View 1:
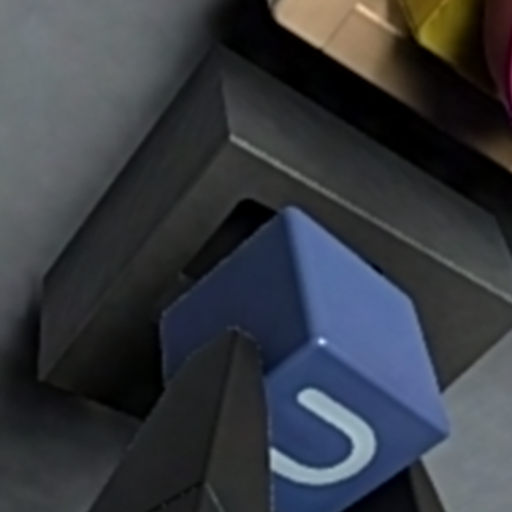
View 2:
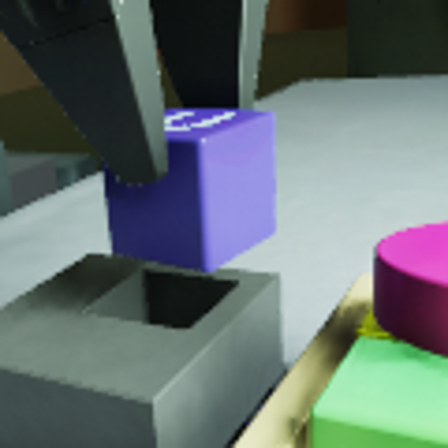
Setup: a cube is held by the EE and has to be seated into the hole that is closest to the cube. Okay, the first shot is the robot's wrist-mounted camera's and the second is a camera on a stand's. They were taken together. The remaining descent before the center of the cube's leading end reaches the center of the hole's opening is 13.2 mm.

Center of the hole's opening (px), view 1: (265,295)
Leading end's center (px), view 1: (286,308)
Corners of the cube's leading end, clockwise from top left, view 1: (154,317), (289,199), (415,299), (284,400)
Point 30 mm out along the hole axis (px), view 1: (286,424)
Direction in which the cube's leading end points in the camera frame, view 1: [-0.14, -0.71, 0.69]
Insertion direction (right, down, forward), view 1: [-0.13, -0.72, 0.69]
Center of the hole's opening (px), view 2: (161,296)
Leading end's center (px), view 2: (193,244)
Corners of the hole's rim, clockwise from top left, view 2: (79,312), (140,269), (242,281), (188,330)
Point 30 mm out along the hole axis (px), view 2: (151,178)
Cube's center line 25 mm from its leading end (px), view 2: (187,140)
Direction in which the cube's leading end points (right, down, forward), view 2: [0.11, 0.91, 0.40]
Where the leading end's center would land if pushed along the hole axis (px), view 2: (196,295)
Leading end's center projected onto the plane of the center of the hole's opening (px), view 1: (277,255)

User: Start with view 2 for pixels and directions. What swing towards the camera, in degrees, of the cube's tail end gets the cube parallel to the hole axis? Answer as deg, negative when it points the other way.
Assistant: -0.3

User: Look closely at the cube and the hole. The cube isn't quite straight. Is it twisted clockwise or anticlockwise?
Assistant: clockwise

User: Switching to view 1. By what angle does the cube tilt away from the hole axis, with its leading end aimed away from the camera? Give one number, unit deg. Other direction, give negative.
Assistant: 0.0
